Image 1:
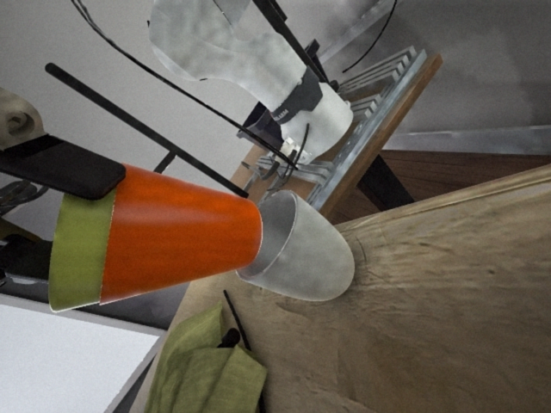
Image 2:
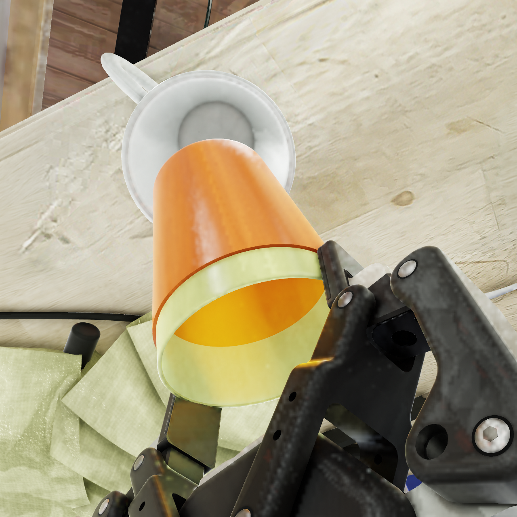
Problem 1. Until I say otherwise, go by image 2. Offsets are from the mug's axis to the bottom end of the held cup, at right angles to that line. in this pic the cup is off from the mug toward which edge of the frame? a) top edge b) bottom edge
b
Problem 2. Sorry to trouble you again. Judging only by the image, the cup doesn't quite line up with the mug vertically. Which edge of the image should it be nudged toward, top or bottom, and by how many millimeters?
Top, 10.0 mm
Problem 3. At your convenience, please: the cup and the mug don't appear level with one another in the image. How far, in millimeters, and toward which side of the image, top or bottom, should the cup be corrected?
Toward the top, 10.0 mm
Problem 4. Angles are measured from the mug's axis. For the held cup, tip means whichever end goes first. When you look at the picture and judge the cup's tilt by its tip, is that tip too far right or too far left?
The tip is too far left.
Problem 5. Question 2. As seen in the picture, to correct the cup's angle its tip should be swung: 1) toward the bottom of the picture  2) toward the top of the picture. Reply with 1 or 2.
1
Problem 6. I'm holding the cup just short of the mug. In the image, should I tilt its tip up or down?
Down
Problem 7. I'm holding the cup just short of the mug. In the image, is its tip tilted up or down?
Up
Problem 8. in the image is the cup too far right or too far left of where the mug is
too far right
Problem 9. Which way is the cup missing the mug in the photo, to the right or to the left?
It's missing it to the right.
